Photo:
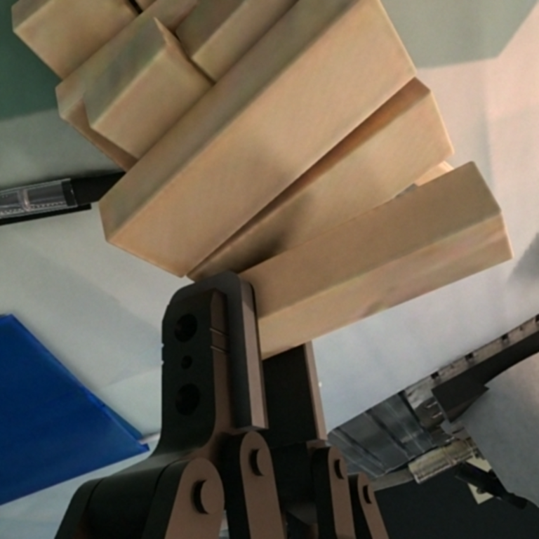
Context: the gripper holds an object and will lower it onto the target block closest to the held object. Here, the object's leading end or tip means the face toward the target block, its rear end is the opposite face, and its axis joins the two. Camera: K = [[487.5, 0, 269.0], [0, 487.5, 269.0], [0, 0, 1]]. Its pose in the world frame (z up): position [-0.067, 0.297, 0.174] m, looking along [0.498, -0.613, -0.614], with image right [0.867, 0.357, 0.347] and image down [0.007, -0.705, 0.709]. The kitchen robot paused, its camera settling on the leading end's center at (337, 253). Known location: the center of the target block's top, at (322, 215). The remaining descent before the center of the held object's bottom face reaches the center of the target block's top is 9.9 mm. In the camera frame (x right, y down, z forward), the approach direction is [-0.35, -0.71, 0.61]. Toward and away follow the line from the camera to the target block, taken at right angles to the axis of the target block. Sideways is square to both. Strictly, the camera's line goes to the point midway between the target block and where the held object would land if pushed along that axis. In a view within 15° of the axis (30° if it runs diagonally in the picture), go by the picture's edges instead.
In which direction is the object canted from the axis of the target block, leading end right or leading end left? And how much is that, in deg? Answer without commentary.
12.3° right
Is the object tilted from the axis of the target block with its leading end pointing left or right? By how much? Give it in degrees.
12.3° right
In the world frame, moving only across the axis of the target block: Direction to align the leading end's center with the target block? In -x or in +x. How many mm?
2.4 mm -x
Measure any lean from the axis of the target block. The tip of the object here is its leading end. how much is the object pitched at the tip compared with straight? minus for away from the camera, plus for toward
+4.5°
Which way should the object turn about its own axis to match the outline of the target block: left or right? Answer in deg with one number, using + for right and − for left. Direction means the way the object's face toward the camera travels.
0.3
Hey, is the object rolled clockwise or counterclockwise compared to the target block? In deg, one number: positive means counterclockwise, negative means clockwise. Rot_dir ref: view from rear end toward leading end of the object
0.3
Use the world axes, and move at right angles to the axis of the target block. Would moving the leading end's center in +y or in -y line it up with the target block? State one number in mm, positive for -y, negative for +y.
-4.5
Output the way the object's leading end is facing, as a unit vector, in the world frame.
[0.08, 0.21, -0.97]
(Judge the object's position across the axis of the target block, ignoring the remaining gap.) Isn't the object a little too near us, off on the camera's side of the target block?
No
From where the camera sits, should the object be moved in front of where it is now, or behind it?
in front
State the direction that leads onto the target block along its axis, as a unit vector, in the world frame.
[0.00, 0.00, -1.00]
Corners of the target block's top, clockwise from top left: (183, 278), (433, 87), (457, 153), (237, 311)
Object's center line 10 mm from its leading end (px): (348, 286)
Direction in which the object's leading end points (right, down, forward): [-0.19, -0.84, 0.51]
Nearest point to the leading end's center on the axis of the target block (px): (338, 240)
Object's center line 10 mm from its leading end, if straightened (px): (355, 281)
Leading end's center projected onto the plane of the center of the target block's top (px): (322, 228)
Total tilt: 13.0°
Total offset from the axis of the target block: 5.1 mm
